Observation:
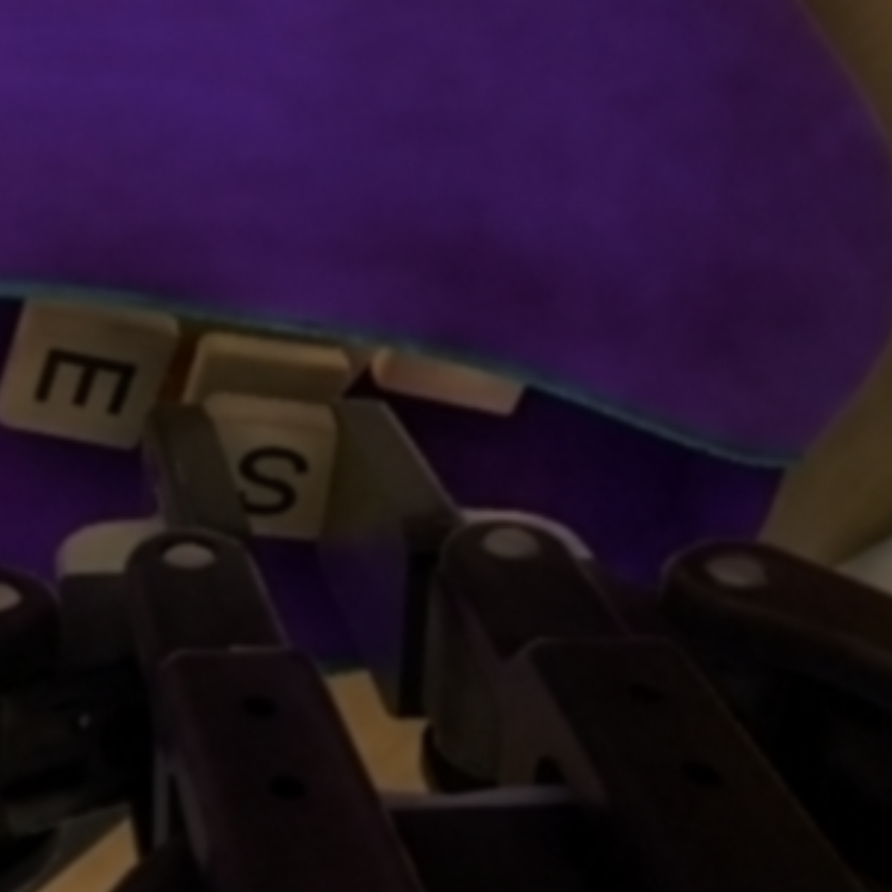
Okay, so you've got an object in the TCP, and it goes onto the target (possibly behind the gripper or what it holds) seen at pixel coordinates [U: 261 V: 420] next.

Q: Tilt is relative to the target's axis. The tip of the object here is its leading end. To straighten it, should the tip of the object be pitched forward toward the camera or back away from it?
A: The tip should be pitched back away from the camera.
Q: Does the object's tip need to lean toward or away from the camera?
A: It needs to lean away from the camera.
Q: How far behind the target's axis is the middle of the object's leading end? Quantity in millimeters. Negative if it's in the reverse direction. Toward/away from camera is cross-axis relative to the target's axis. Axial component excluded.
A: 1.1
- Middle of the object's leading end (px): [262, 455]
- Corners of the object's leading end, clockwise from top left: [207, 389], [359, 407], [313, 516], [170, 501]
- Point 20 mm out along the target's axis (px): [288, 529]
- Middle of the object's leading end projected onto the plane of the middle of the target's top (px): [256, 429]
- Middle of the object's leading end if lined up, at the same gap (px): [267, 447]
